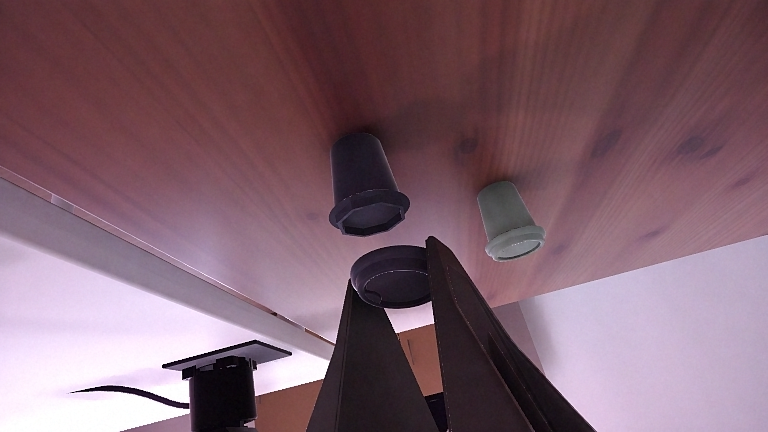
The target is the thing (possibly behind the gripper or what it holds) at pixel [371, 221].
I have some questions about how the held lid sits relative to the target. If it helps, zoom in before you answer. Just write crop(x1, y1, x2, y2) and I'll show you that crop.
crop(260, 150, 500, 390)
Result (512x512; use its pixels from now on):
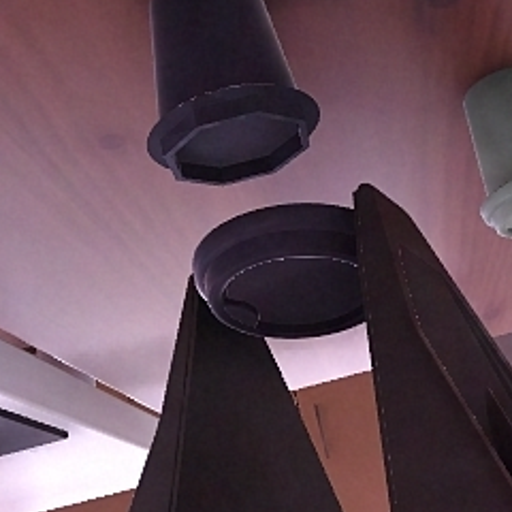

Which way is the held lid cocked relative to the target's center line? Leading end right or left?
right

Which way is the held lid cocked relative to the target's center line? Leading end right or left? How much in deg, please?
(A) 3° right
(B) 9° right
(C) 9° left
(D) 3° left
B

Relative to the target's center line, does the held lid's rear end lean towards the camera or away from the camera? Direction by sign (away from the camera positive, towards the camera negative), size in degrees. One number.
-12

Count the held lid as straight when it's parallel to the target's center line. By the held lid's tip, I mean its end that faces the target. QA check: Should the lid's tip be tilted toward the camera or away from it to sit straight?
The tip should be tilted 12° toward the camera.

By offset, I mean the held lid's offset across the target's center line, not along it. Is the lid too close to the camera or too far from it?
Too close

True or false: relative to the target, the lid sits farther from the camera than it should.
False

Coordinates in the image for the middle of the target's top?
(238, 152)

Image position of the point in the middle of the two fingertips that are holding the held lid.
(299, 243)

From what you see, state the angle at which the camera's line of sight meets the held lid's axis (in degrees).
59°

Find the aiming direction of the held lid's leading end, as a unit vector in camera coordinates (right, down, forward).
[-0.04, -0.78, 0.62]

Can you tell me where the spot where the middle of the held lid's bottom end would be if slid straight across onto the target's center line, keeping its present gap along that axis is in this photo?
(270, 291)

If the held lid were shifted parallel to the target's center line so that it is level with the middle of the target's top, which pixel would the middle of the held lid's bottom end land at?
(260, 115)

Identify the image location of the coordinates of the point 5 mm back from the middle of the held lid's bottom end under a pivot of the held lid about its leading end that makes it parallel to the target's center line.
(303, 288)
